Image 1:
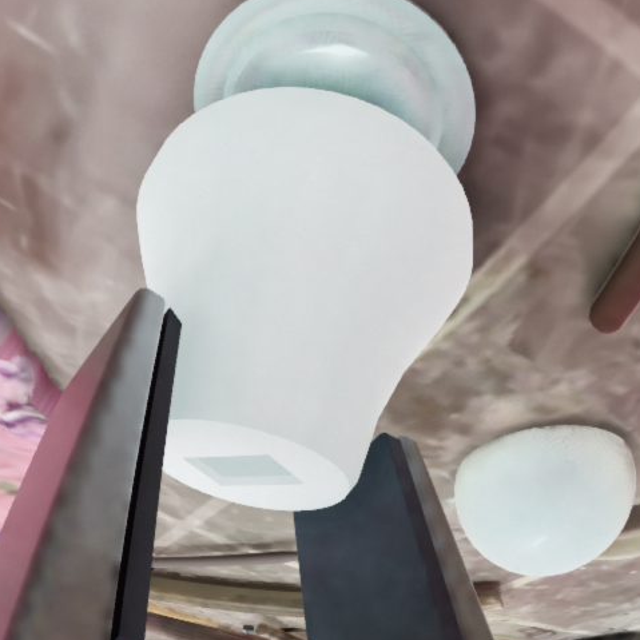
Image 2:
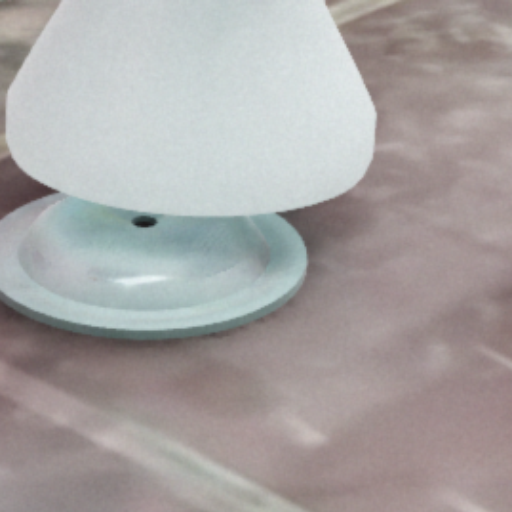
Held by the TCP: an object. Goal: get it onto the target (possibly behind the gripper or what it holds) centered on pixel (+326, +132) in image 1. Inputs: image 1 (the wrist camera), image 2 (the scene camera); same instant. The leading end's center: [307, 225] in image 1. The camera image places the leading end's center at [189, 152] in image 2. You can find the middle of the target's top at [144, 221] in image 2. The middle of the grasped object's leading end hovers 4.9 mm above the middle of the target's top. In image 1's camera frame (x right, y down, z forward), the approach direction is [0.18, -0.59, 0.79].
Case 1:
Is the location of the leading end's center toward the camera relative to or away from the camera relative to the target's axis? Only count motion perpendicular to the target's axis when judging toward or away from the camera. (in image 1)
away

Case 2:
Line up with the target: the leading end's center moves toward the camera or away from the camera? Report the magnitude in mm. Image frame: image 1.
toward, 16.4 mm

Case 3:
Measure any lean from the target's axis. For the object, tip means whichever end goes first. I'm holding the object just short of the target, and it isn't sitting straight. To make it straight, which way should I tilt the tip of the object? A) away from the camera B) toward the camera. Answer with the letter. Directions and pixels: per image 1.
A
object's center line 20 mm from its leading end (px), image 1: [284, 313]
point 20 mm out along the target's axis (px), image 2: [145, 103]
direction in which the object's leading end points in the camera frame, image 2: [-0.05, 0.93, 0.37]
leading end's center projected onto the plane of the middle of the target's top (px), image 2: [188, 180]
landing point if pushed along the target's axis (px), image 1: [311, 208]
